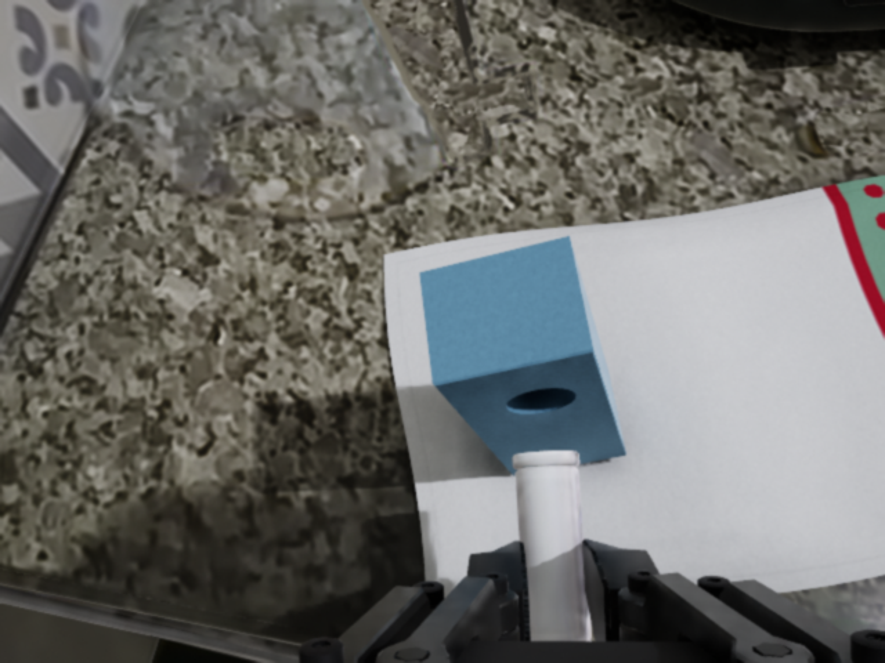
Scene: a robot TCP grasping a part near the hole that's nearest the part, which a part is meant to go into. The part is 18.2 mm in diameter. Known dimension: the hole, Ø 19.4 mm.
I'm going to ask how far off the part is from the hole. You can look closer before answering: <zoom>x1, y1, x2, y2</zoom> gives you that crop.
<zoom>330, 220, 760, 650</zoom>
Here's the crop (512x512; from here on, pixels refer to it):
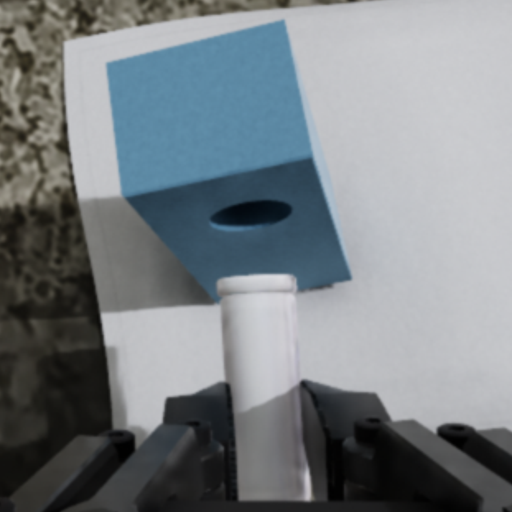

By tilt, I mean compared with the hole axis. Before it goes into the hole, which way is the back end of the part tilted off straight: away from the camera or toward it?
The back end is tilted 11° away from the camera.

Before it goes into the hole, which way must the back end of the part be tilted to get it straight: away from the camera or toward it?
The back end must be tilted 11° toward the camera.

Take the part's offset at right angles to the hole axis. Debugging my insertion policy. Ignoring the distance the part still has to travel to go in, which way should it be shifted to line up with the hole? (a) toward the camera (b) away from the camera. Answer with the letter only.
a

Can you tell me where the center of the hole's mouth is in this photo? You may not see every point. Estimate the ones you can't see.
(250, 216)

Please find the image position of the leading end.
(255, 278)

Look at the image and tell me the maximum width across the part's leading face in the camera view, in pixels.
79

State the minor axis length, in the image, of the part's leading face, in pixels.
6

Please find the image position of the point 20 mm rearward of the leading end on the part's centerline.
(262, 366)

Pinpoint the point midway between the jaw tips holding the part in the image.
(262, 391)

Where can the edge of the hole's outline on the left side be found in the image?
(208, 223)

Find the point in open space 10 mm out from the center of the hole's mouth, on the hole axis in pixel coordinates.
(257, 257)

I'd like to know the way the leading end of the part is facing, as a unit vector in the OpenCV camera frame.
[-0.04, -0.97, 0.23]

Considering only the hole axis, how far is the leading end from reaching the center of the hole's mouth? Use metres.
0.0130 m

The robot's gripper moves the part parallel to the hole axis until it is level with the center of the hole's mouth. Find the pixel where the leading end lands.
(246, 225)
